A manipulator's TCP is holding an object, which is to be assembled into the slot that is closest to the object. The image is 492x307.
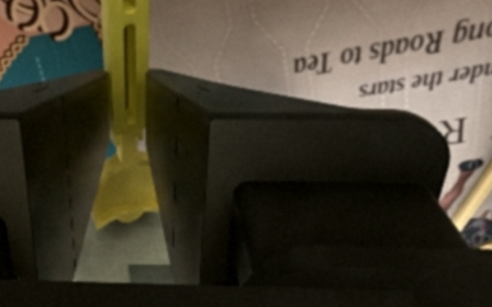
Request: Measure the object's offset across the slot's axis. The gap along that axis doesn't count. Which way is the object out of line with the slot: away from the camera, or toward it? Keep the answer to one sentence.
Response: It is out of line away from the camera.
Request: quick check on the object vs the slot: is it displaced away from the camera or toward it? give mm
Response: away from the camera, 15.4 mm
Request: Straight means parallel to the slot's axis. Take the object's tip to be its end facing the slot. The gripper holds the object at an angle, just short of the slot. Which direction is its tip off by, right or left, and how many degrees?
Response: Left, 4 degrees
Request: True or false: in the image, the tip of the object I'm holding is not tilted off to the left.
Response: False
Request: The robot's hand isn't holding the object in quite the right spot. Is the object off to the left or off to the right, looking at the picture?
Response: It's off to the left.
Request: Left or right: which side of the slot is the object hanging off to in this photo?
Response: left
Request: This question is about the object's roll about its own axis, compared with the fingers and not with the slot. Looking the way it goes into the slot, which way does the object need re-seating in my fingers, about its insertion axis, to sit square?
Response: Clockwise
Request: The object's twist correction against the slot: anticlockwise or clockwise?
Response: The twist correction is clockwise.
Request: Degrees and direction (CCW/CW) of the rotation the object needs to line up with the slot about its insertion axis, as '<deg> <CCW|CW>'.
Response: 23 CW
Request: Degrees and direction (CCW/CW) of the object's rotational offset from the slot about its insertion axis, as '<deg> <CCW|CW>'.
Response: 23 CCW
